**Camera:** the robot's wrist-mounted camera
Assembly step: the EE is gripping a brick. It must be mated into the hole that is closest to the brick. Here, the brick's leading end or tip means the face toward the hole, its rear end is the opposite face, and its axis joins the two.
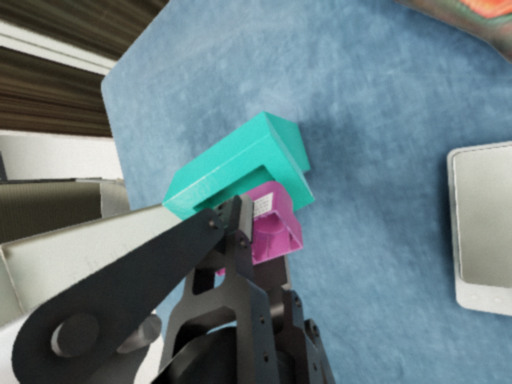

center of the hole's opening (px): [239, 201]
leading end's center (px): [251, 208]
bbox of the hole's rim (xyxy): [191, 163, 286, 232]
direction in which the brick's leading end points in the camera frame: [0.11, -0.55, 0.83]

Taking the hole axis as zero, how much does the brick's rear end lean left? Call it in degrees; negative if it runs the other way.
10.2

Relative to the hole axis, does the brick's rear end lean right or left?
left

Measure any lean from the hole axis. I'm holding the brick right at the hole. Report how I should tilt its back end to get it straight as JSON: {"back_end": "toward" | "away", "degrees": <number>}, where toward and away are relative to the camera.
{"back_end": "away", "degrees": 3.2}

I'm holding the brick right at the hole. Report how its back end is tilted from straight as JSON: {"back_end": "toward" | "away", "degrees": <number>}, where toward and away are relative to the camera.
{"back_end": "toward", "degrees": 3.2}

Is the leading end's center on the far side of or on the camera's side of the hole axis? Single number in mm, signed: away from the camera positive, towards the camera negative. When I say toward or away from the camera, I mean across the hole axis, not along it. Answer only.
1.8

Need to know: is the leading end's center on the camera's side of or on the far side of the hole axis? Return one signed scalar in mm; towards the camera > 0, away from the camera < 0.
-1.8
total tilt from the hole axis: 10.7 degrees
